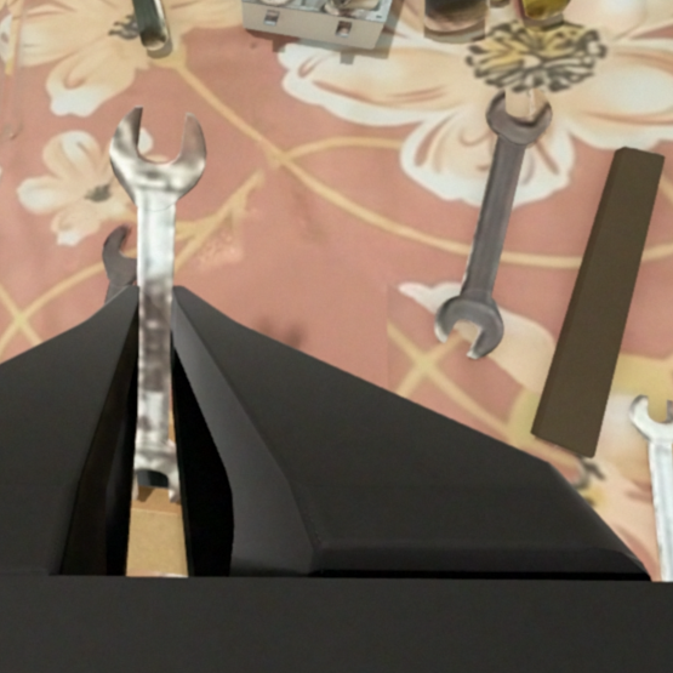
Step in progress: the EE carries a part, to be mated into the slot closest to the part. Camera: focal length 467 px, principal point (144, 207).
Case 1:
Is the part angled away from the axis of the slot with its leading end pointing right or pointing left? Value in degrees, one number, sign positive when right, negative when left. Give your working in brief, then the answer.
Leading end at (151, 498)
50 mm back along its center line: (156, 337)
If it were straight, that would be at (135, 321)
The difference has a component of 18.7 px right
At about 4.27 px/mm, that's 18.7 / 4.27 = 4.4 mm
Its back end leans asin(4.4 / 50) = 5° that way, so its leading end points left
So: -5

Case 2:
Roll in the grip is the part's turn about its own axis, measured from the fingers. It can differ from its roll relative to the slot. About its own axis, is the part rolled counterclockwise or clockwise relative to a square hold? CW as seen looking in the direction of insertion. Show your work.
Across its leading end, its midline runs from (126, 495) to (177, 501)
Square in the fingers, that would run from (126, 497) to (177, 498)
So it's rolled about 6° clockwise
So: clockwise

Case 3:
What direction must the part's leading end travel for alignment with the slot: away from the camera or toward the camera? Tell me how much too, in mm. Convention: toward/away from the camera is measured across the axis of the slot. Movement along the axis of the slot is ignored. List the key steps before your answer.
Leading end at (151, 498), slot at (150, 475)
Gap along the axis ≈ 3.5 mm
Pushed straight in, it lands at (152, 509)
Its miss has a component of 33.5 px toward the camera
Scale that way ≈ 2.87 px/mm
Offset = 33.5 / 2.87 = 11.7 mm
So: away, 11.7 mm

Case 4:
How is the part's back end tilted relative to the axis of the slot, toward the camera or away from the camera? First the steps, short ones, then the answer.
If it were straight, the part would be seen about 47° from end-on
It's seen about 38° from end-on
Its back end leans 47 - 38 = 9° toward the camera, so its leading end points away from the camera
So: toward

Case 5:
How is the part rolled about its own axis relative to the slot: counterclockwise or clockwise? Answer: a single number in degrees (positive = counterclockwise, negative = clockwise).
7
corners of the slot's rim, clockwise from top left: (114, 462), (194, 470), (190, 490), (107, 481)
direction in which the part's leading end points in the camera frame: [-0.02, 0.94, 0.34]
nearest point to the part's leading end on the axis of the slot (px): (149, 465)
